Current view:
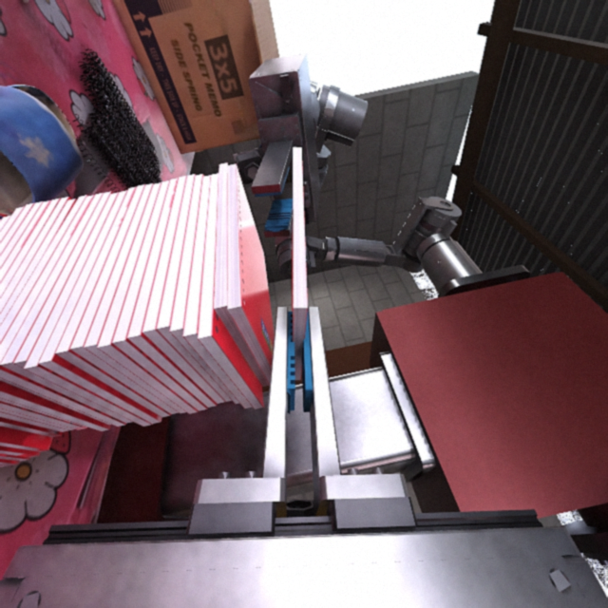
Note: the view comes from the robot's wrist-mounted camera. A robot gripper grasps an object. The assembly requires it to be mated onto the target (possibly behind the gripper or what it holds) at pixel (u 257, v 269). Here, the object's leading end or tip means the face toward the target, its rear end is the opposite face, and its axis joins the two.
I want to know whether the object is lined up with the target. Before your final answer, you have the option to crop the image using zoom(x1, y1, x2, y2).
zoom(70, 90, 420, 440)
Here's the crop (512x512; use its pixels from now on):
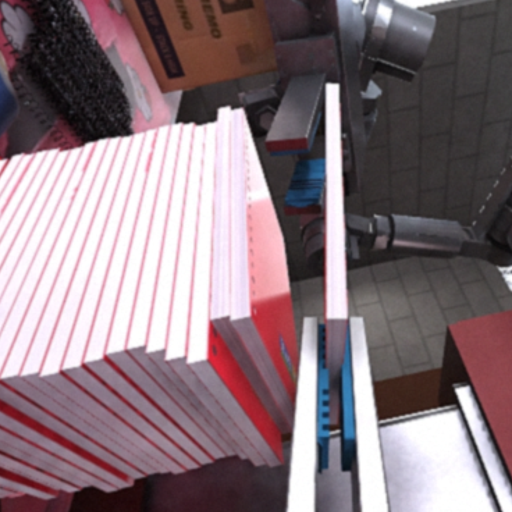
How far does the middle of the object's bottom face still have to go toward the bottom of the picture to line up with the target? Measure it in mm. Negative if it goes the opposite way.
1
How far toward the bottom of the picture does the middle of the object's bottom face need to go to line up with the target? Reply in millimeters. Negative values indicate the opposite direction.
1
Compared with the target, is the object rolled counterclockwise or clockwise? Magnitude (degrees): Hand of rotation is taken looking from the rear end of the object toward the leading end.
counterclockwise, 5°
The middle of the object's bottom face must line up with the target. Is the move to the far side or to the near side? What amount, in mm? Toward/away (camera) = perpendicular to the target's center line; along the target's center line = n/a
Unclear from this view: probably between 17 mm to the near side and 4 mm to the far side. A closer look or another angle would help.
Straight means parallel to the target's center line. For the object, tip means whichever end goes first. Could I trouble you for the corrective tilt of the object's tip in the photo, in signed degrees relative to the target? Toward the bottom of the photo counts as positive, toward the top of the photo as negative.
+13°
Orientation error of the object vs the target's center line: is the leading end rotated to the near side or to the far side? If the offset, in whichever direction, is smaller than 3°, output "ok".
ok
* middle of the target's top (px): (274, 262)
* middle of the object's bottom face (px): (325, 249)
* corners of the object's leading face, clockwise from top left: (326, 83), (326, 318), (324, 424), (324, 219)
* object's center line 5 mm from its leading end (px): (336, 249)
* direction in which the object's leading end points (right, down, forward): [-1.00, -0.01, -0.05]
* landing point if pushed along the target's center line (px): (273, 260)
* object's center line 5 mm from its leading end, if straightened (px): (336, 247)
